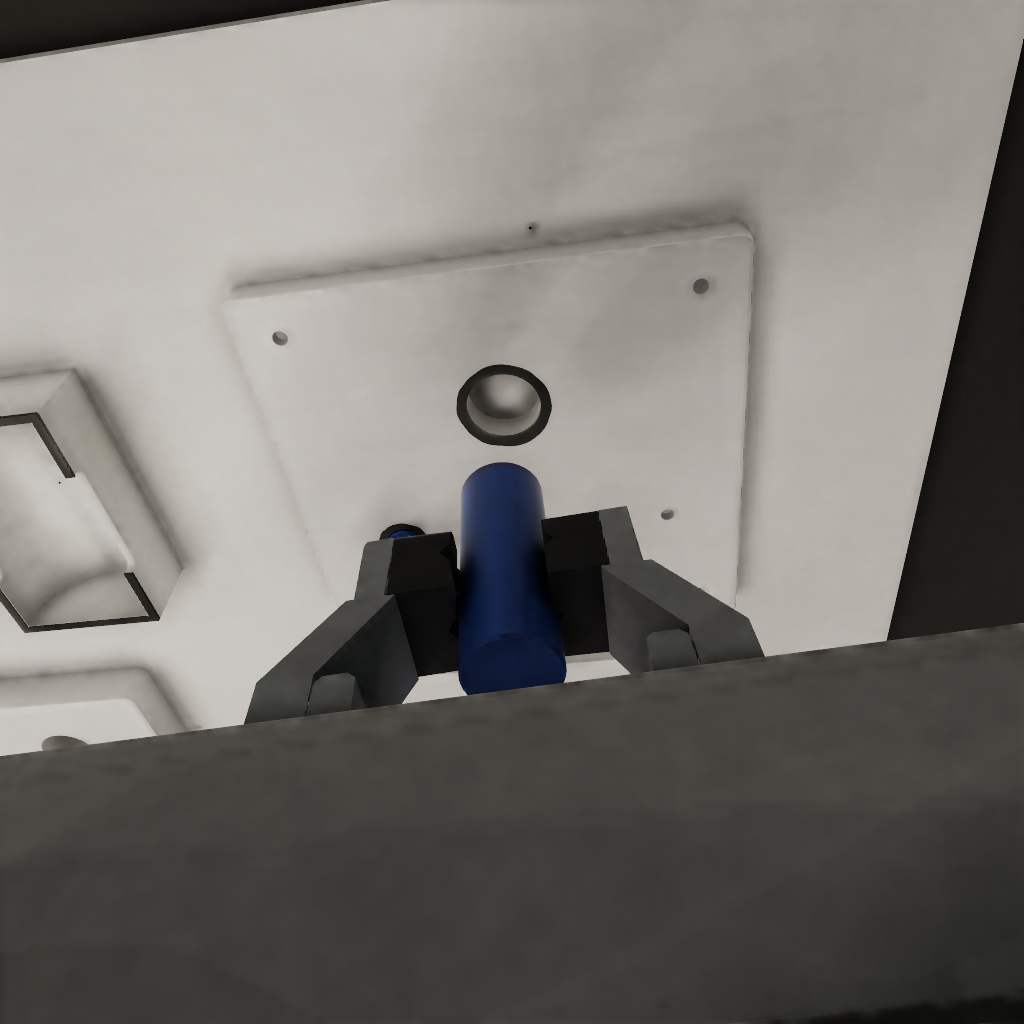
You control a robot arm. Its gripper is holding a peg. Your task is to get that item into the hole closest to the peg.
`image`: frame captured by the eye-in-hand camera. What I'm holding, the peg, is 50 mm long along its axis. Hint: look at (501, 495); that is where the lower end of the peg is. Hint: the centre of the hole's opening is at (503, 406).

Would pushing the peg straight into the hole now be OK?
Not yet. Swing the peg's tail end 3 degrees left and 6 degrees away from the camera, pivoting on its leading end. Then push it straight in.
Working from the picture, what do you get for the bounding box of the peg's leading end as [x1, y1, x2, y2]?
[460, 460, 542, 529]
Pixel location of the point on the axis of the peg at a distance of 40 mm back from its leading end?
(509, 632)
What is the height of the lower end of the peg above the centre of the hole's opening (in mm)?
33.1 mm
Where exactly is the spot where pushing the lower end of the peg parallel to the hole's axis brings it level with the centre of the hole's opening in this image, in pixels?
(504, 406)
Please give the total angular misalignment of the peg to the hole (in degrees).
6 degrees
